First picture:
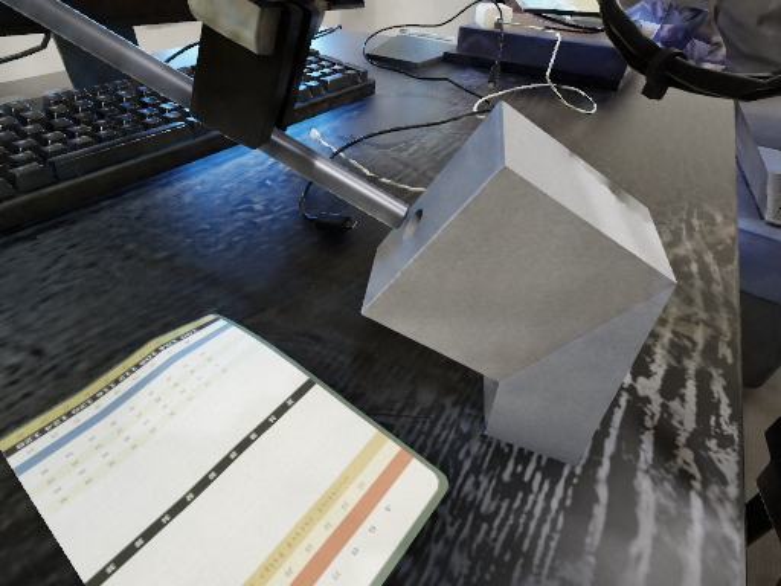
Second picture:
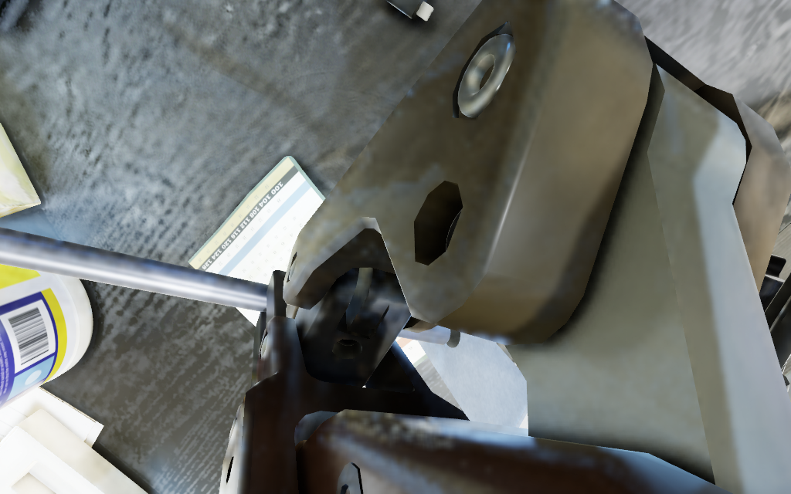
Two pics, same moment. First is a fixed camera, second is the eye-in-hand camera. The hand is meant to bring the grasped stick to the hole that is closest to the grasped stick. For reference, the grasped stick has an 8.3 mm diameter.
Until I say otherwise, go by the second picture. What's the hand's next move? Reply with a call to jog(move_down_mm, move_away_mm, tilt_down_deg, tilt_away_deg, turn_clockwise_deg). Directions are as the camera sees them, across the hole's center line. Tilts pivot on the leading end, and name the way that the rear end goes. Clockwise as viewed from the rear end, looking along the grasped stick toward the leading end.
jog(-0.2, 0.1, 12, 1, 0)
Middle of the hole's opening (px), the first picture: [412, 224]
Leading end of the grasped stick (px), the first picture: [404, 218]
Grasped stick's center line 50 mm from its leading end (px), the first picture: [258, 134]
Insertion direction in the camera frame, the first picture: [0.85, 0.44, 0.30]
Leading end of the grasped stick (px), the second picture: [444, 334]
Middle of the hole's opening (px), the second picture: [451, 333]
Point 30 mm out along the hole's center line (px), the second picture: [380, 337]
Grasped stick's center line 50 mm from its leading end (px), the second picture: [317, 308]
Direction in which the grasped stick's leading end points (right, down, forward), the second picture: [0.87, 0.26, 0.42]
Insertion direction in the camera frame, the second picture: [0.88, 0.05, 0.47]
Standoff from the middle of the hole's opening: 3.1 mm
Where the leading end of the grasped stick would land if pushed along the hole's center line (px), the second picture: [451, 333]
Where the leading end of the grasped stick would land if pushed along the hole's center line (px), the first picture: [413, 223]
